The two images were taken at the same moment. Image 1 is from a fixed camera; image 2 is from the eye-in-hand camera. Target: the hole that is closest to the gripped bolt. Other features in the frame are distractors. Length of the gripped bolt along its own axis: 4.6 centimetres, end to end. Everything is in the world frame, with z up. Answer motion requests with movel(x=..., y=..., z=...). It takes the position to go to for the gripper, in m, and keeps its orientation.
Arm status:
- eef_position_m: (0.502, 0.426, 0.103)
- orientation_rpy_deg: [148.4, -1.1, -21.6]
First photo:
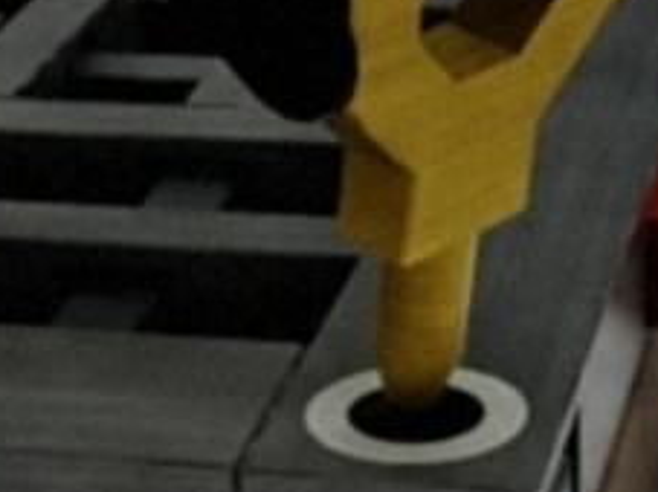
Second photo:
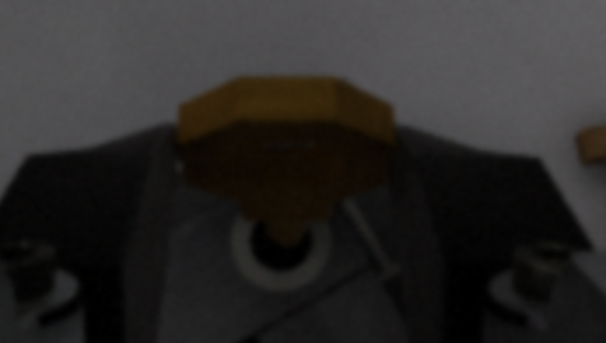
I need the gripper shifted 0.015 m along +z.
movel(x=0.502, y=0.426, z=0.118)

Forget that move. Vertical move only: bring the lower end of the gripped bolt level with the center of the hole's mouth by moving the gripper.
movel(x=0.502, y=0.426, z=0.101)
